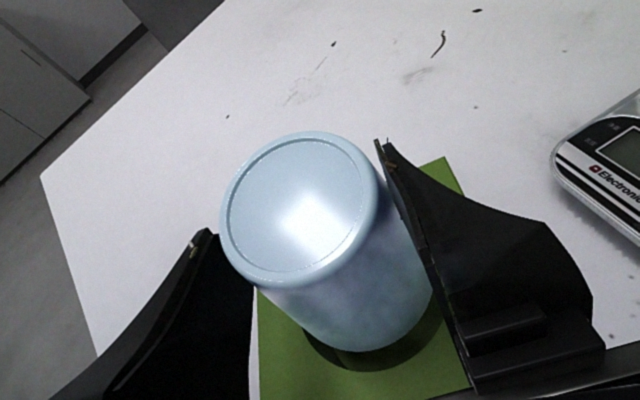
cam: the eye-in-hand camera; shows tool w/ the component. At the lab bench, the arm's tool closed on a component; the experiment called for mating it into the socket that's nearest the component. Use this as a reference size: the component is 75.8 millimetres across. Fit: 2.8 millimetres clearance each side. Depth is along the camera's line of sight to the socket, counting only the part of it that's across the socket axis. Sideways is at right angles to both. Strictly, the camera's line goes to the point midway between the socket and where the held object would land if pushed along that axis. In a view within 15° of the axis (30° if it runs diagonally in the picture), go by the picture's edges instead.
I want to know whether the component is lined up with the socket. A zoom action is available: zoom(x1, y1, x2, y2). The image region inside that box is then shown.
zoom(140, 30, 510, 400)
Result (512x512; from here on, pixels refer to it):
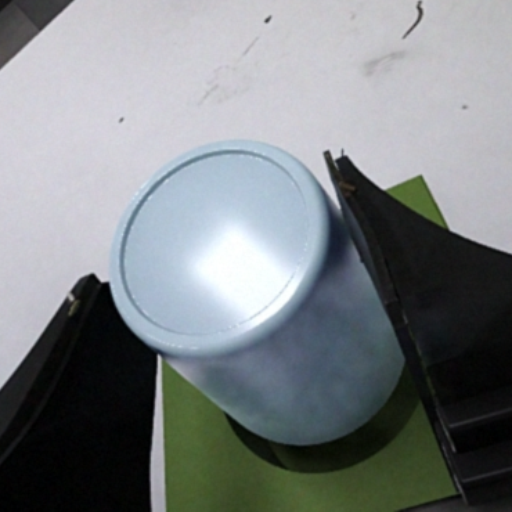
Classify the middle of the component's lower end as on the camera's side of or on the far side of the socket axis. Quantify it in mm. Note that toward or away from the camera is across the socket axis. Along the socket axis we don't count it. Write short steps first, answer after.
Bottom at (299, 332), socket at (314, 352)
Gap along the axis ≈ 7.3 mm
Pushed straight in, it lands at (307, 340)
Its miss has a component of 13.8 px away from the camera
Scale that way ≈ 2.41 px/mm
Offset = 13.8 / 2.41 = 5.7 mm
So: 5.7 mm to the far side
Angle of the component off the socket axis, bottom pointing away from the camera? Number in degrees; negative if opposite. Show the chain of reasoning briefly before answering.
If it were straight, the component would be seen about 33° from end-on
It's seen about 22° from end-on
Its rear end leans 33 - 22 = 11° towards the camera, so its bottom points away from the camera
So: 11
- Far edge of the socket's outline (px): (254, 289)
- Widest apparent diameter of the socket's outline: 226 px
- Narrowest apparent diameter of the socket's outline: 203 px
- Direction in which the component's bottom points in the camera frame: [0.34, 0.43, 0.84]
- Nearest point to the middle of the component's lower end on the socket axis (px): (306, 344)
